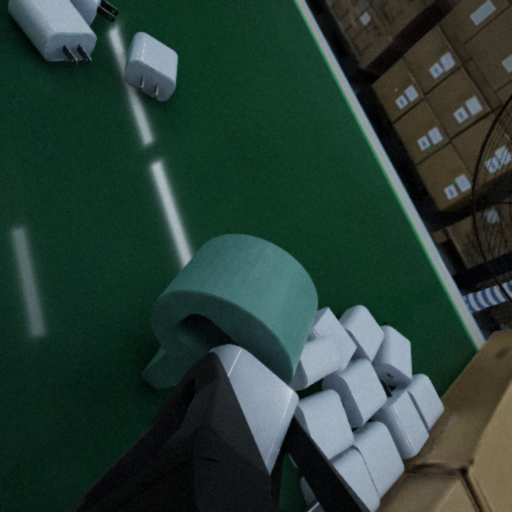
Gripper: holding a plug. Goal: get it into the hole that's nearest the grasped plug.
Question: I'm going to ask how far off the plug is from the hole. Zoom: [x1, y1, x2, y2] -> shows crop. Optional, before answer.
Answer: [110, 252, 370, 512]
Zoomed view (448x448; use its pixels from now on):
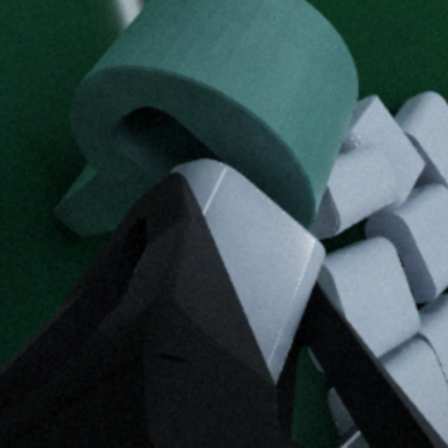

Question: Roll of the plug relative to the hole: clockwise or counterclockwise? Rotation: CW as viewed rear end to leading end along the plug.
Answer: clockwise

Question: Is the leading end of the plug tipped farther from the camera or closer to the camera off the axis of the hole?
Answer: closer

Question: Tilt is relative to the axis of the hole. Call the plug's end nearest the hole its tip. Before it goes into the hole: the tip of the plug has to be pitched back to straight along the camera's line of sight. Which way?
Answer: Away from the lens

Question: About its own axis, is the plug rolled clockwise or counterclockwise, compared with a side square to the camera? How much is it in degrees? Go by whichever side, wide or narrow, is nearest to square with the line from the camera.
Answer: clockwise, 29°

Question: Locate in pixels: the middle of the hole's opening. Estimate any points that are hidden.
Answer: (185, 169)

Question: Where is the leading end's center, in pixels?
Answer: (248, 209)

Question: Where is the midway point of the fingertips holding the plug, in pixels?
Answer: (227, 240)

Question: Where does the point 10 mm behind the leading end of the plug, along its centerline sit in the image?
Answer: (231, 245)

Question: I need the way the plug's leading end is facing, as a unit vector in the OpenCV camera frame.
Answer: [0.42, -0.67, 0.61]

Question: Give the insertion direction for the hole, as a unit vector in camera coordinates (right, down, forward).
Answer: [0.37, -0.59, 0.72]

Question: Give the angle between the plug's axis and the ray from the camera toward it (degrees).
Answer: 68°

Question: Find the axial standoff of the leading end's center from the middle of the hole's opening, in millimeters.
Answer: 4 mm

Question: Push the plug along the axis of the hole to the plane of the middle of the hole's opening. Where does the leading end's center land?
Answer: (254, 197)
